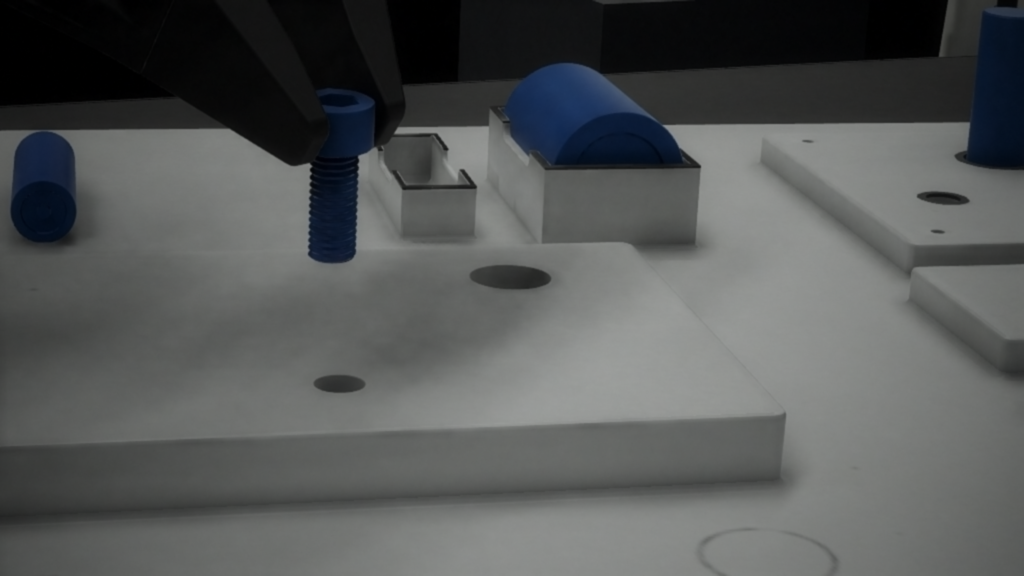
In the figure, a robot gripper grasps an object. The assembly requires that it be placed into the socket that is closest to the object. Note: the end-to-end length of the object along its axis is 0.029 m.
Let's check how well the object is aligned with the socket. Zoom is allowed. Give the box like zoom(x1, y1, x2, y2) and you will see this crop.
zoom(100, 40, 550, 490)
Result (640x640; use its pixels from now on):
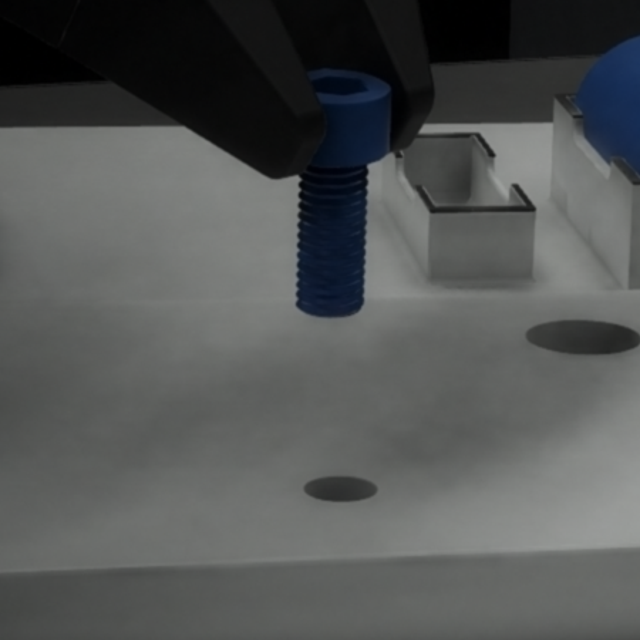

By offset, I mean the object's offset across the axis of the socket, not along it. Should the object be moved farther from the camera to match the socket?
No

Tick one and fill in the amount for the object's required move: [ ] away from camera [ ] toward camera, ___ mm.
Toward camera, 3.9 mm

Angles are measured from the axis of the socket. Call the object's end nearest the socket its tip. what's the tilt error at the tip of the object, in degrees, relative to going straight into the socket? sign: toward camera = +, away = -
-5.9°

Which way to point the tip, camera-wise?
Toward the camera.

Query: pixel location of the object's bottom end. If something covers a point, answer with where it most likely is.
(329, 306)

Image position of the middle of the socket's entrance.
(340, 488)

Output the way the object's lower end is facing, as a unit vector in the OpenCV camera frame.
[-0.06, 0.91, 0.40]

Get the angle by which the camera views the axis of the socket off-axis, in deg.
69.5

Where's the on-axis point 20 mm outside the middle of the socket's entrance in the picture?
(343, 333)

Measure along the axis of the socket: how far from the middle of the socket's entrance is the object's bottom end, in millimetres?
22.2 mm

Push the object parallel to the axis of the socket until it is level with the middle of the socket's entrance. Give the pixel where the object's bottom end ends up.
(326, 476)

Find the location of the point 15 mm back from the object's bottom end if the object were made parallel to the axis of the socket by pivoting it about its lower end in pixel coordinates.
(332, 187)
